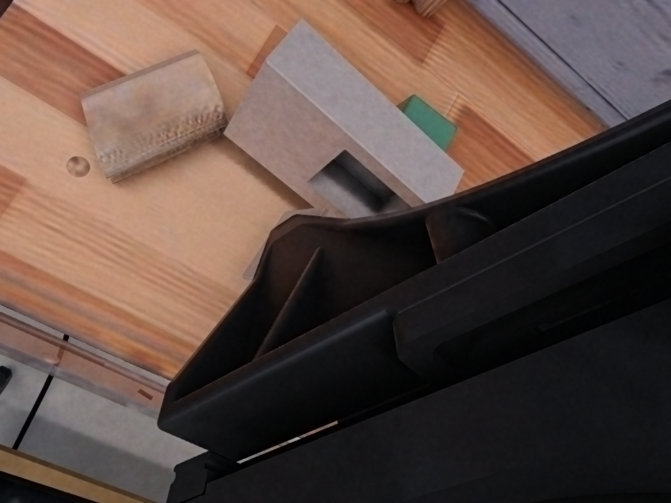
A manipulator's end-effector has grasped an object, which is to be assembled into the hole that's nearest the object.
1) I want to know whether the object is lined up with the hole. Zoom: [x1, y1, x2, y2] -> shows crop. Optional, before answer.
[230, 110, 460, 340]
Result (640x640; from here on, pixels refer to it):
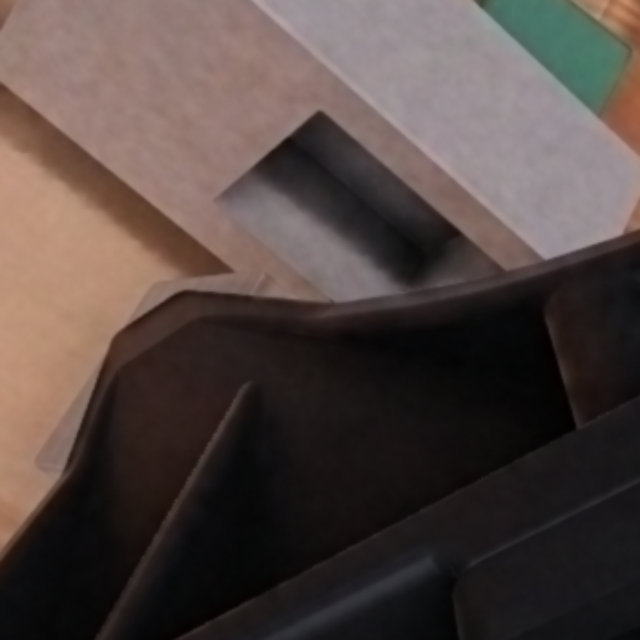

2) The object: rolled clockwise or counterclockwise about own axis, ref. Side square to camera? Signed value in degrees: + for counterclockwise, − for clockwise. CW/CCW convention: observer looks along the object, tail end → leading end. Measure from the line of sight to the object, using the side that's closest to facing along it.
-27

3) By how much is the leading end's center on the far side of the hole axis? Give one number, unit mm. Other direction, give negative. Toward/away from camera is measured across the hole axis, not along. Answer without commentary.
-2

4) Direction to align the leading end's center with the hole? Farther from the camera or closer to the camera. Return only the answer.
Farther

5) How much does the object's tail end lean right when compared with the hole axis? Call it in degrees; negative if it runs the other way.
-1

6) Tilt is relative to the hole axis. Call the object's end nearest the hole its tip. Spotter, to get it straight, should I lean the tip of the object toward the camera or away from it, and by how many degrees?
Away from the camera, 9°

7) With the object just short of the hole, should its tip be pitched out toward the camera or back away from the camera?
Back away from the camera

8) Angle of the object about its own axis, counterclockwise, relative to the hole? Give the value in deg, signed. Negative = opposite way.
-12

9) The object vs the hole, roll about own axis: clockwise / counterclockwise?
Clockwise
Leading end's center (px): (289, 345)
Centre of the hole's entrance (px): (352, 235)
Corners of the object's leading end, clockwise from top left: (153, 280), (268, 266), (434, 416), (304, 408)
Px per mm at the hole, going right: 7.3
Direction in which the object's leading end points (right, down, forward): [0.50, -0.82, 0.29]
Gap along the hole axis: 21 mm
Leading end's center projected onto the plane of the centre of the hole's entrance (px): (359, 230)
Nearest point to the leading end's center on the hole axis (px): (282, 350)
